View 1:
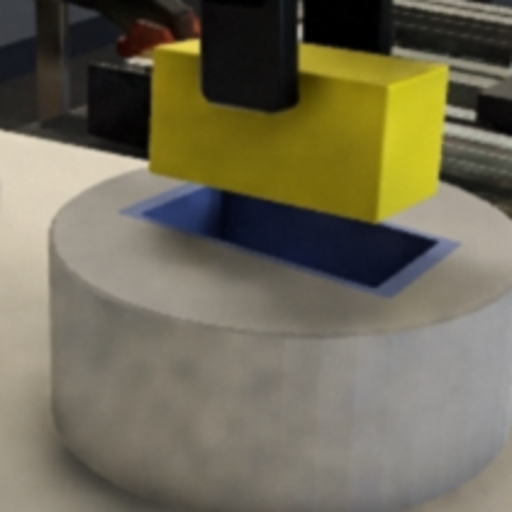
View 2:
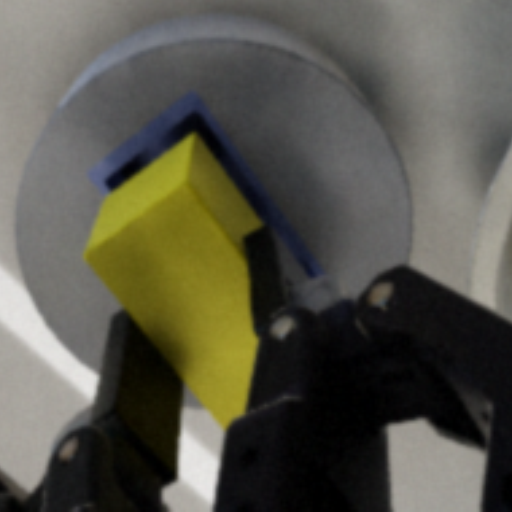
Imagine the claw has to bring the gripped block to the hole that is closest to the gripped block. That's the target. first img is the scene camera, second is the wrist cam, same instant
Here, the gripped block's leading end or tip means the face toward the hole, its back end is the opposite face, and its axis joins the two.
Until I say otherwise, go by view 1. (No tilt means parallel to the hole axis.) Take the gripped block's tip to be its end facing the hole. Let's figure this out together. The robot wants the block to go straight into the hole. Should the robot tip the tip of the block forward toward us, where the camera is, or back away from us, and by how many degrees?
Back away from us, 5 degrees.

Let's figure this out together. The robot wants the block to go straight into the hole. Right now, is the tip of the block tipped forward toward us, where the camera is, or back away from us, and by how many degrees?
Forward toward us, 5 degrees.

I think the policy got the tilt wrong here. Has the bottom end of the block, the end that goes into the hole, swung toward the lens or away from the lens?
toward
